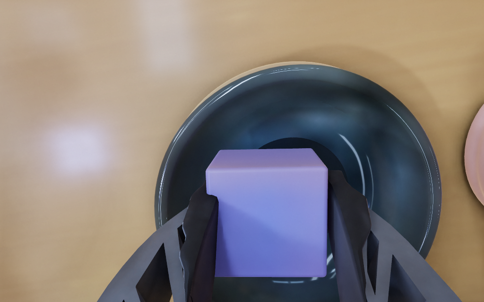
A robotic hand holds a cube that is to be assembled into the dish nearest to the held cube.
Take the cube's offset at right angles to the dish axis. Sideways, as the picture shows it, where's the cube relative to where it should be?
Too far left
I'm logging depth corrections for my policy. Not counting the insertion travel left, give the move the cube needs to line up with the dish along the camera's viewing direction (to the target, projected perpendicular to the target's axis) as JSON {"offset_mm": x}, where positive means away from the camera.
{"offset_mm": 9}
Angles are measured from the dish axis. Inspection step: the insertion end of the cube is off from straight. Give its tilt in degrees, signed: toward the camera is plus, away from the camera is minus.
-3°
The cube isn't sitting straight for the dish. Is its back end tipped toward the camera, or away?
Toward
